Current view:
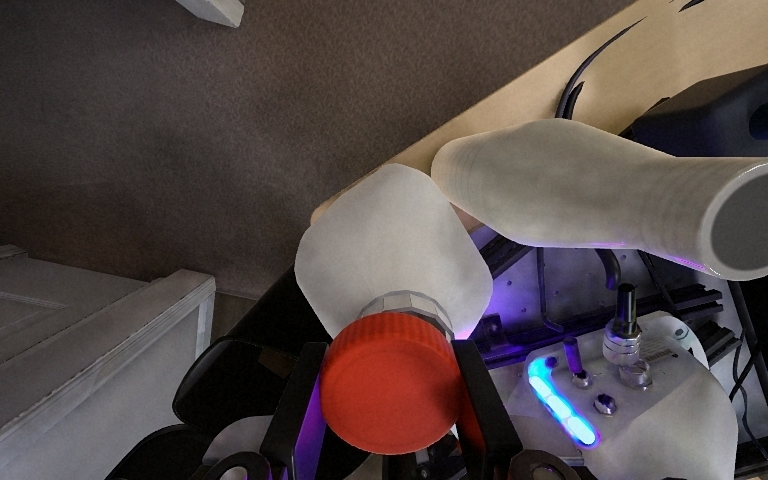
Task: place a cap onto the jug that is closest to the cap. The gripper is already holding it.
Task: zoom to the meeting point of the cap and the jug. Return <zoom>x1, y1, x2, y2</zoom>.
<zoom>290, 240, 500, 450</zoom>
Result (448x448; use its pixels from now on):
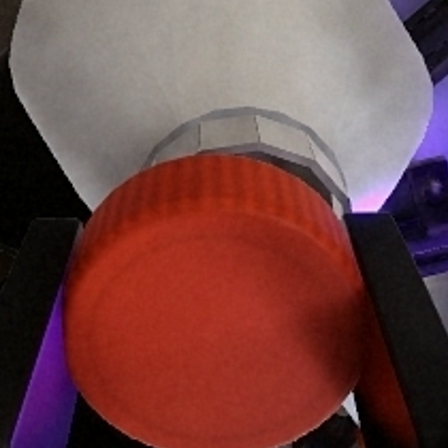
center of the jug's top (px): [246, 243]
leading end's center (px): [213, 272]
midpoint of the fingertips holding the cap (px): [213, 268]
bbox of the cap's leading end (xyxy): [77, 149, 351, 381]
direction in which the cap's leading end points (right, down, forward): [0.01, -0.27, 0.96]
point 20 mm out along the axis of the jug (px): [259, 347]
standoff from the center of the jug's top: 5.8 mm
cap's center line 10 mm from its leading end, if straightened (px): [216, 324]
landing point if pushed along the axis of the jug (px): [212, 246]
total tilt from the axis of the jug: 2°
